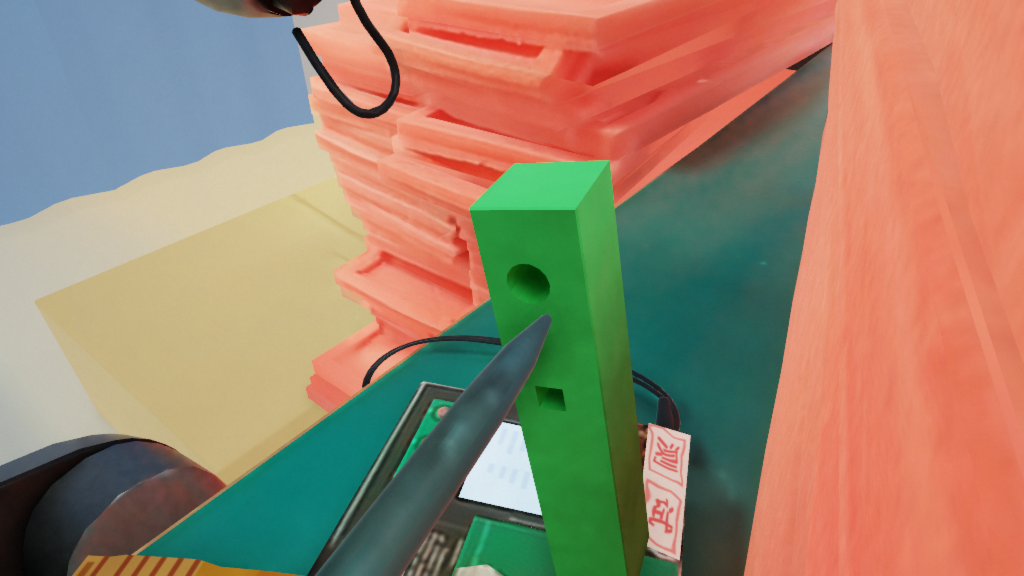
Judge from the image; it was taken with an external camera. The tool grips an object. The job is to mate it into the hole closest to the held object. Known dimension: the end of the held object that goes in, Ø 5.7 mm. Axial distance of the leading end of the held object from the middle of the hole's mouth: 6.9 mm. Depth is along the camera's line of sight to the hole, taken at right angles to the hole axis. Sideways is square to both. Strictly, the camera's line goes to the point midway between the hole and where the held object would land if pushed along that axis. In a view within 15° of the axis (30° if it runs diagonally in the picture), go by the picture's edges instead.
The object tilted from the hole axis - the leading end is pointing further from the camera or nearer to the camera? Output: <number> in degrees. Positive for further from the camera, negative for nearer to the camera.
5
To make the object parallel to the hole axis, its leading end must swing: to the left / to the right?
Left
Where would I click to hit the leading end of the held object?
(547, 318)
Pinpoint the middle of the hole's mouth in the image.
(528, 284)
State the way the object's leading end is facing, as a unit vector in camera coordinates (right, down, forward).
[0.40, -0.44, 0.81]
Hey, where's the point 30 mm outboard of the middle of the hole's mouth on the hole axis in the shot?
(450, 397)
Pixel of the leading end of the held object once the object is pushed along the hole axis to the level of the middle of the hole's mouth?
(560, 295)
